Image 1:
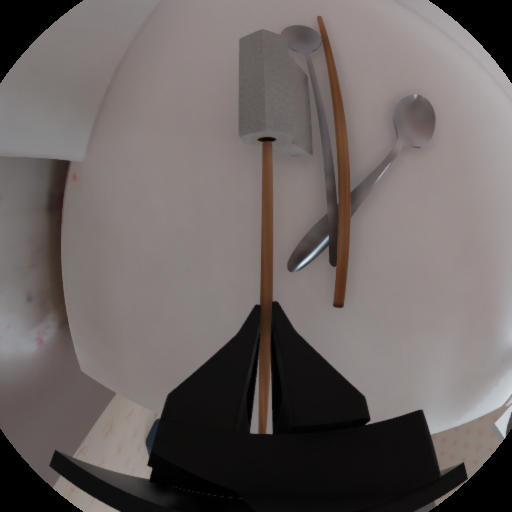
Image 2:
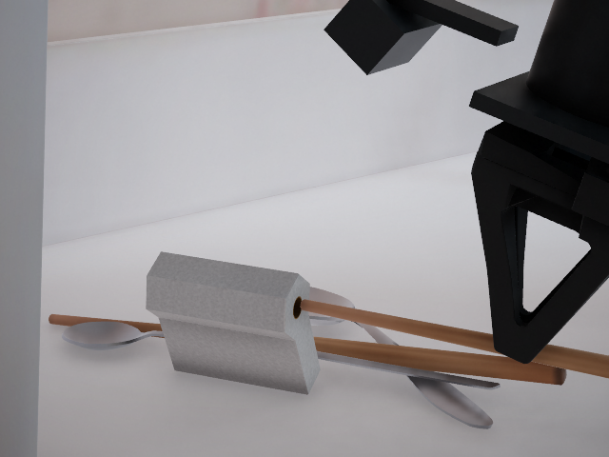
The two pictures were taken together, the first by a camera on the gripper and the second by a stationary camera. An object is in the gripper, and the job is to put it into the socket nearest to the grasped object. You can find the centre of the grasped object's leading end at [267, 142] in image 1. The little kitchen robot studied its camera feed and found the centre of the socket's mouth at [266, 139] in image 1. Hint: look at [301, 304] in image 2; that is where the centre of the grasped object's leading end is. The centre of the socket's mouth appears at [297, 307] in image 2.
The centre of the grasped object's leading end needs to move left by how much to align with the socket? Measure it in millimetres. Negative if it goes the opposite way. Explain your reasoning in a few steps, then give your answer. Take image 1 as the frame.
Leading end at [267, 142], socket at [266, 139]
Gap along the axis ≈ 1.7 mm
Pushed straight in, it lands at [267, 138]
Its miss has a component of 0.5 px right
Scale that way ≈ 2.14 px/mm
Offset = 0.5 / 2.14 = 0.2 mm
Answer: 0.2

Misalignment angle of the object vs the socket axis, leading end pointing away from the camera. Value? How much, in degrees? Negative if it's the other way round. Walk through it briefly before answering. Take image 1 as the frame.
If it were straight, the object would be seen about 74° from end-on
It's seen about 76° from end-on
Its tail end leans 76 - 74 = 2° away from the camera, so its leading end points towards the camera
Answer: -2

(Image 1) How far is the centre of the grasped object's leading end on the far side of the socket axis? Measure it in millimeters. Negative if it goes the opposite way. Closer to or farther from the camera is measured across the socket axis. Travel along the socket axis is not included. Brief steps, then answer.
Image 1: leading end at [267, 142], socket at [266, 139]
Image 2: leading end at [301, 304], socket at [297, 307]
Let g be the gap along the axis, d the offset away from image 1's camera, and s the offset to the right in image 1
s ≈ 0.2 mm
In image 1 it looks 1.2 mm out along the axis: 0.96 g + 0.29 d = 1.2
In image 2 it looks -1.6 mm across the axis (down is positive): 0.96 d - 0.29 s = -1.6
Solving: g = 1.7 mm, d = -1.6 mm
Answer: -1.6

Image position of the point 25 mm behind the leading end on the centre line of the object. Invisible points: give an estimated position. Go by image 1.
[267, 194]

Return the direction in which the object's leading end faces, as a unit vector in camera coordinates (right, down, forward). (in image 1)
[0.00, -0.96, -0.29]

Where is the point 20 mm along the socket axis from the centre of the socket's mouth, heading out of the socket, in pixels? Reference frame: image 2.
[344, 315]

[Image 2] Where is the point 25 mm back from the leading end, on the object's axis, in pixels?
[360, 316]

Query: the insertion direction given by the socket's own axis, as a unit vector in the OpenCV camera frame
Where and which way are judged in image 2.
[-0.92, -0.14, 0.37]

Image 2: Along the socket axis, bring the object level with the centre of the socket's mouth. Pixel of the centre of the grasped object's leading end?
[298, 303]

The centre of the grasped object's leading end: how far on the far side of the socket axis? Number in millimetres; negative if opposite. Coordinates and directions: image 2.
-0.3
